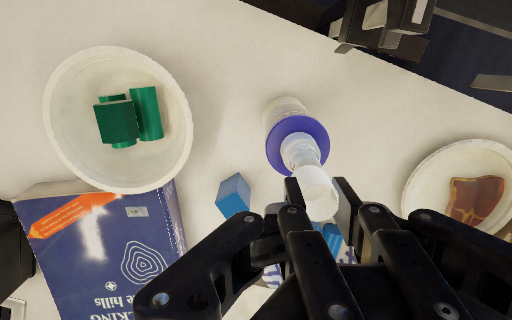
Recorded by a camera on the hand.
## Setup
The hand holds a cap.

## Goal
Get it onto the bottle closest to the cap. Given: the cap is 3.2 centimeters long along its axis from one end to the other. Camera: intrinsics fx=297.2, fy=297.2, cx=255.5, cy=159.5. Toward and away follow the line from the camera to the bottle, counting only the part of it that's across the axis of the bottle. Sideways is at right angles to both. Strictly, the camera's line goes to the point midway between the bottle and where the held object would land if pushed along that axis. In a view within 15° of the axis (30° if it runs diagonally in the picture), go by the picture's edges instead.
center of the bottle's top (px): [308, 171]
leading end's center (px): [308, 184]
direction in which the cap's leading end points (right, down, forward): [0.00, -0.23, 0.97]
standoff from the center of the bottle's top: 2.0 mm
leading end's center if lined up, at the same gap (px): [309, 172]
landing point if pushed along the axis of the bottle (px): [308, 182]
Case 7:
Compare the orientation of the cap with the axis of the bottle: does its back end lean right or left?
right
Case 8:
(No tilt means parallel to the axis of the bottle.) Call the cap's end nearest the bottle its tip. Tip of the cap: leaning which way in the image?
Left
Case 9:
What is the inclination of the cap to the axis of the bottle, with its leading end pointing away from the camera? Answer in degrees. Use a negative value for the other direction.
+5
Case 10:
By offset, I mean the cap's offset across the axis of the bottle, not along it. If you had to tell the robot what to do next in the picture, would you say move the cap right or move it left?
I'd say move it right.
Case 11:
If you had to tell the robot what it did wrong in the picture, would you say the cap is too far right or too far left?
I'd say it's too far left.
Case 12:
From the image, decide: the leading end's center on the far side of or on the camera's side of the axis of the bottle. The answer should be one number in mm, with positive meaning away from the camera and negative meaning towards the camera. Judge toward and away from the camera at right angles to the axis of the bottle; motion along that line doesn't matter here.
+6.9
